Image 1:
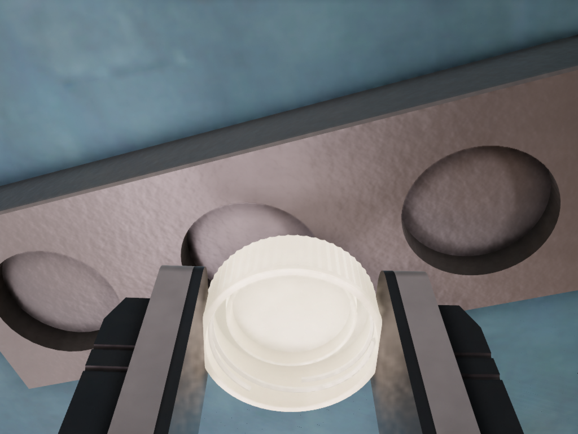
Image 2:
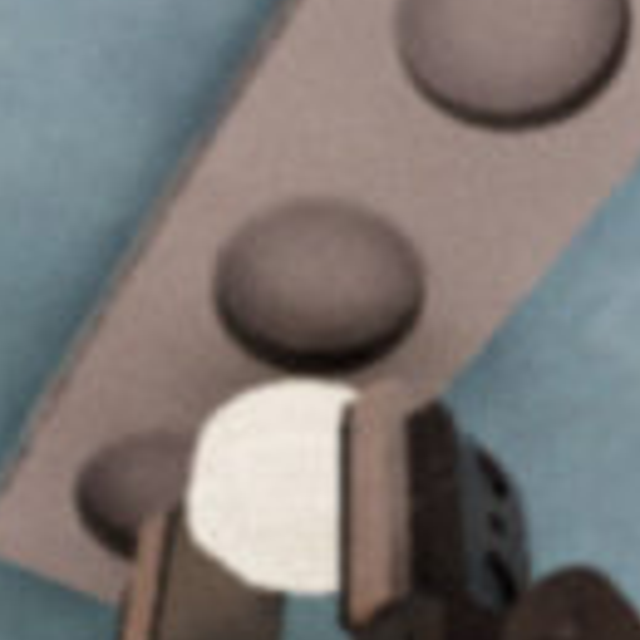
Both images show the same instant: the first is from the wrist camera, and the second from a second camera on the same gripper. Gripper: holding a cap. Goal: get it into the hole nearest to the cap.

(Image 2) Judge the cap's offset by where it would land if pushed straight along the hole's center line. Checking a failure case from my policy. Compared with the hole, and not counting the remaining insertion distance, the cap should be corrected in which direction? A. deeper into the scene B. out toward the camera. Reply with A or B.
B
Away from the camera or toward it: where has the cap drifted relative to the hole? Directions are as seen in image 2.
Away from it
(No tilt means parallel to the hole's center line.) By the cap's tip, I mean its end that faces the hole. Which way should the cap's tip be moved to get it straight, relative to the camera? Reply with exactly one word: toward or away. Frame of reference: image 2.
away
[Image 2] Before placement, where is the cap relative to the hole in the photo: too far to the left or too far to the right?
It's too far to the left.
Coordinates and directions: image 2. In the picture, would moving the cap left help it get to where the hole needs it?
No
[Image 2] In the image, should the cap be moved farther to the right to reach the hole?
Yes
